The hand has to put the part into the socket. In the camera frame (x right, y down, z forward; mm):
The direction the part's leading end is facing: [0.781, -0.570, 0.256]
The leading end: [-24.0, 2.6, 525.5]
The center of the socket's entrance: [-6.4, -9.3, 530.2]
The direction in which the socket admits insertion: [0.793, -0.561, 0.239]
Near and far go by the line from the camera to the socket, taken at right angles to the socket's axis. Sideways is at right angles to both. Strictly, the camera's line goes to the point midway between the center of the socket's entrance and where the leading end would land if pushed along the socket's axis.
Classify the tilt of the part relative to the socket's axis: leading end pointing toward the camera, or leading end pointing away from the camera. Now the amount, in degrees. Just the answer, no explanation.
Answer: 1 degree away

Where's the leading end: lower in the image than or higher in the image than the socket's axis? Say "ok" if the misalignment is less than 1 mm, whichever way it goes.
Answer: ok

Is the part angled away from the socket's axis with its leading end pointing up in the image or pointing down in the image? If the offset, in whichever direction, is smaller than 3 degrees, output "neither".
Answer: neither

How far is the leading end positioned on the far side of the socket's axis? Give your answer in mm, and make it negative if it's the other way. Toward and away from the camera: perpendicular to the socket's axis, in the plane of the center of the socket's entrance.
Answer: 0.5
